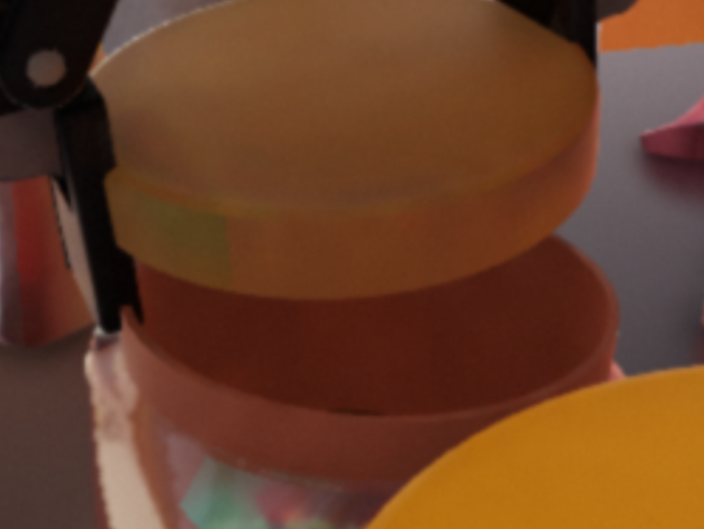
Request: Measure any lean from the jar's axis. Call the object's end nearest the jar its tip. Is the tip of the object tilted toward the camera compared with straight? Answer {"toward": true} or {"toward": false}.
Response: {"toward": false}

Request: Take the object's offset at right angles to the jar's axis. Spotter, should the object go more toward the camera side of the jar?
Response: Yes

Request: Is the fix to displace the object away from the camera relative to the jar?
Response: No

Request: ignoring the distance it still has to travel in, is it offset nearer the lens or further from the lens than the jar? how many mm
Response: further from the lens, 13.0 mm

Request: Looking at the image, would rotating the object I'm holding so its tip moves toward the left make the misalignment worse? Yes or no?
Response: No

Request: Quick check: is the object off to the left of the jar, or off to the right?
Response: It's off to the left.

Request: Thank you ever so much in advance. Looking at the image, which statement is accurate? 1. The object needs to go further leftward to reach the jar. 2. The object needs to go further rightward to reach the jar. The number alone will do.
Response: 2
